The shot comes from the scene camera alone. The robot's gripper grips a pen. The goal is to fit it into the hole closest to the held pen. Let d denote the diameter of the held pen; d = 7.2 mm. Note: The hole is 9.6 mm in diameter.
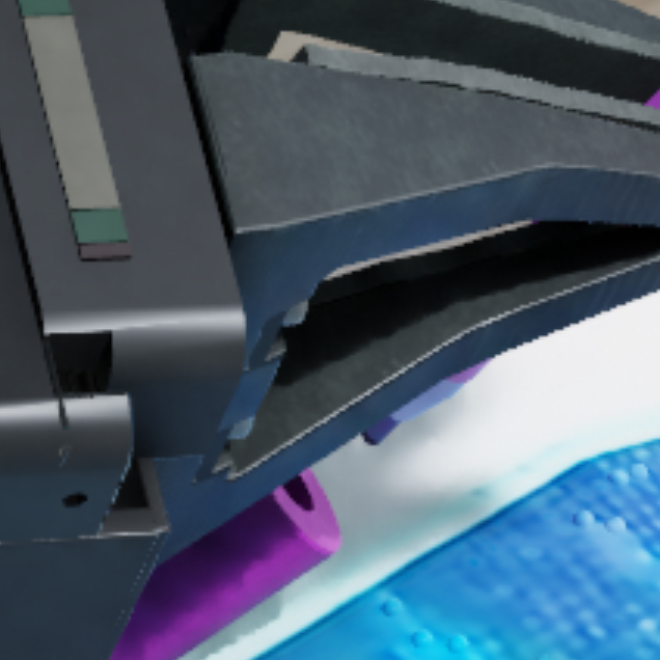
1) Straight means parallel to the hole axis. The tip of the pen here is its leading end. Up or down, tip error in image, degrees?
Down 9°
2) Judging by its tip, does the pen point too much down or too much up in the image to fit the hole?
down
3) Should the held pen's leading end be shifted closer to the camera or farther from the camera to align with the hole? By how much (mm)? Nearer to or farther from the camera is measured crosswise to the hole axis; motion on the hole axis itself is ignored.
Farther, 9.5 mm
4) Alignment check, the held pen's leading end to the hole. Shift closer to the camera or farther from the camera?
Farther
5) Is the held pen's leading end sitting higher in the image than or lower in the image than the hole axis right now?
Lower
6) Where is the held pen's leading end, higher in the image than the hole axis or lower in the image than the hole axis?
Lower
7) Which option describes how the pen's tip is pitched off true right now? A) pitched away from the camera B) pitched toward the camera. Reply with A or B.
A
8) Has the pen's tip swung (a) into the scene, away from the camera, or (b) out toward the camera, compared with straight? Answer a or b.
a
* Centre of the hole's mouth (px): [287, 475]
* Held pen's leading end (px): [369, 437]
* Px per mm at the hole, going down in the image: 9.0
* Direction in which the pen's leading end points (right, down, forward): [-0.53, 0.53, 0.65]
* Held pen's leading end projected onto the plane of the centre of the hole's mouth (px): [277, 500]
